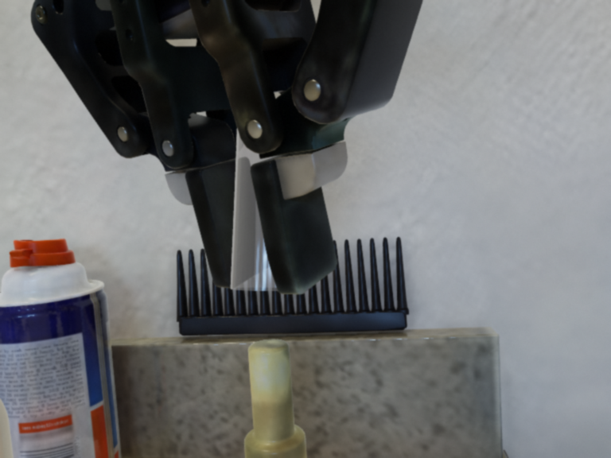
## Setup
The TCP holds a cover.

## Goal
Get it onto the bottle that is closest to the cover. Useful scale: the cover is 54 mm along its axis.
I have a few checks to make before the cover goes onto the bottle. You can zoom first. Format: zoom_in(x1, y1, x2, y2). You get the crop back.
zoom_in(180, 220, 330, 370)
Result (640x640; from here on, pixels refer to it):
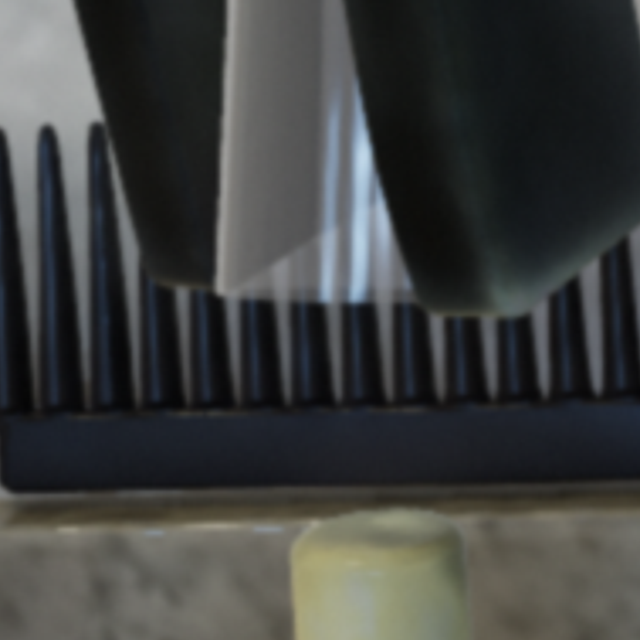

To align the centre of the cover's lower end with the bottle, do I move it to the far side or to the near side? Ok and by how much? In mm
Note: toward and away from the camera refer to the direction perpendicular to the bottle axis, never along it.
near side, 2 mm

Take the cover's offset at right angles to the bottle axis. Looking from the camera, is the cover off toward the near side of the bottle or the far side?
Far side

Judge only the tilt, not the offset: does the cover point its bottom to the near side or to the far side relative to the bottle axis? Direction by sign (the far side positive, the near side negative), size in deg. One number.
-8.4

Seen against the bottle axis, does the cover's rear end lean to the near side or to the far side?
far side
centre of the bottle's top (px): (377, 530)
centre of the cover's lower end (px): (370, 295)
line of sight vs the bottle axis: 72.5°
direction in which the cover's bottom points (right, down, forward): [-0.01, 1.00, -0.08]
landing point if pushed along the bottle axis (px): (386, 519)
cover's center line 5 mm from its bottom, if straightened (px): (365, 224)
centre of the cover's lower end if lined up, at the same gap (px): (361, 302)
